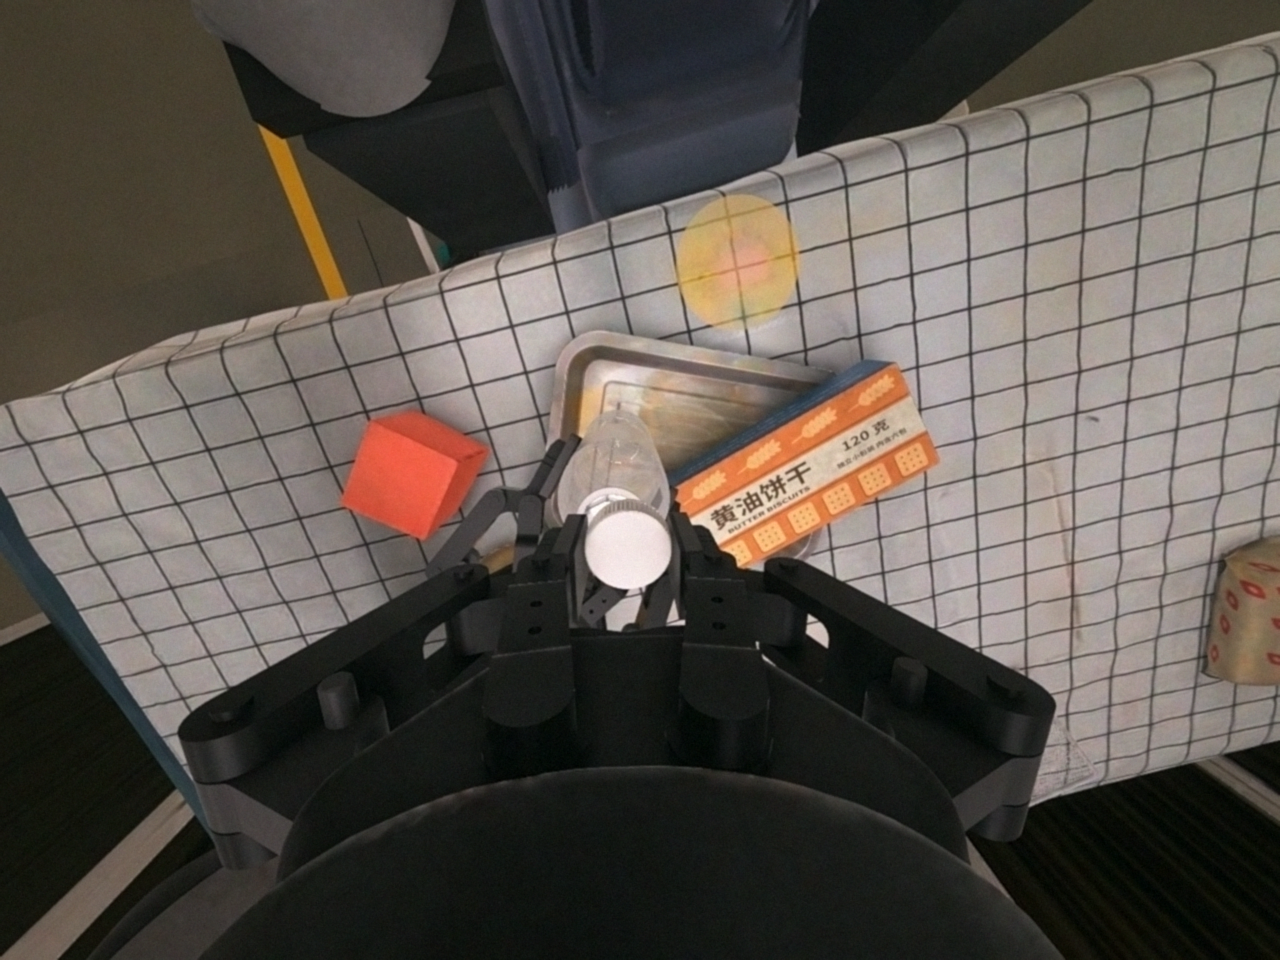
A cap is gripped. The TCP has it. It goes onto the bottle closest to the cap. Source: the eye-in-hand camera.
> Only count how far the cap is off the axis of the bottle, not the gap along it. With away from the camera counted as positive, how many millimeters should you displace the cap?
4 mm
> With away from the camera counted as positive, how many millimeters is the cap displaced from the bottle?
-4 mm
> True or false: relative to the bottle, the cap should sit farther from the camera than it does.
True
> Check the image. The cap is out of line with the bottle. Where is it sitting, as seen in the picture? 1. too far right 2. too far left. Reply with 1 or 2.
1
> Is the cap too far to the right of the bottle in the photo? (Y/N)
Y
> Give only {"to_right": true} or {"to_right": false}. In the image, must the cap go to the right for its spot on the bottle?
{"to_right": false}
